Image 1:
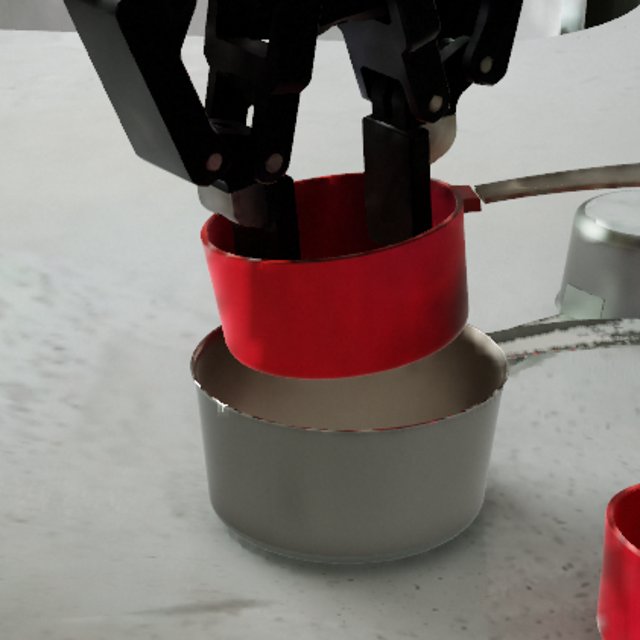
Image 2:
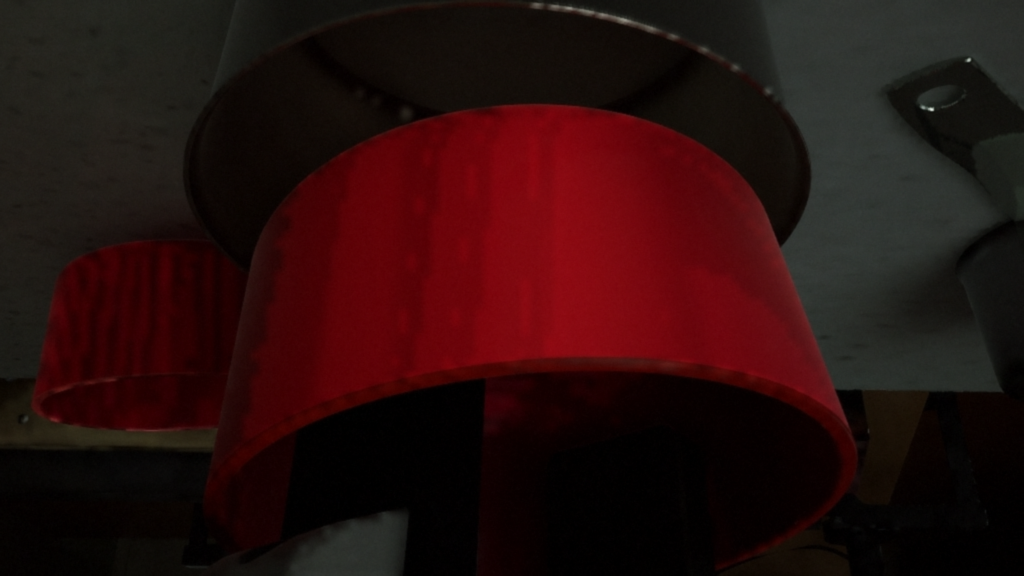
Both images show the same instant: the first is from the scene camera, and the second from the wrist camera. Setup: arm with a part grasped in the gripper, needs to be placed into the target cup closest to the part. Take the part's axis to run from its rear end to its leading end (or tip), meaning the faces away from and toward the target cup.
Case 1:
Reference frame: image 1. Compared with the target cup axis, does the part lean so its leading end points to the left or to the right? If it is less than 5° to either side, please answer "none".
Right
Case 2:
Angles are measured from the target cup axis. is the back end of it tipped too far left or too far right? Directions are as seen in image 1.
left
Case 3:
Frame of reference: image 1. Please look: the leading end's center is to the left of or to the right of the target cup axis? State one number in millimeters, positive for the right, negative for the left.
0
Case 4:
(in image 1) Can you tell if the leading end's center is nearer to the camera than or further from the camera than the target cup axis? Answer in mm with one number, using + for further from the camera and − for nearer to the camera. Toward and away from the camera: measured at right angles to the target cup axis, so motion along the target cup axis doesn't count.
1
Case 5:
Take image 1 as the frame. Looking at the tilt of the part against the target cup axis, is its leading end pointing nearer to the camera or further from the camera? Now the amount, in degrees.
Nearer, 4.2°
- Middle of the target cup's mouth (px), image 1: (349, 362)
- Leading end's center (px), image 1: (348, 336)
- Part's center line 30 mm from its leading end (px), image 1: (335, 235)
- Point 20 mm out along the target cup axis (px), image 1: (350, 297)
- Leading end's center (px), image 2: (511, 267)
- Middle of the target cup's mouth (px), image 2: (504, 220)
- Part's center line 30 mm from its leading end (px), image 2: (529, 471)
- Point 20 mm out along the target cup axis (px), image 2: (504, 352)
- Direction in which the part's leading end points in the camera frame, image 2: [-0.07, -0.83, 0.56]
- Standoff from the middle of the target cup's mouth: 8 mm
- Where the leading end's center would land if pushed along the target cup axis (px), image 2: (511, 219)
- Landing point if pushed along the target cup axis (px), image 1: (347, 361)
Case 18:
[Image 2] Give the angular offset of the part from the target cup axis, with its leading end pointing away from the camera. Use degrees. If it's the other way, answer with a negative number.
8.1
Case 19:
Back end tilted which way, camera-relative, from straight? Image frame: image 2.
Toward the camera.
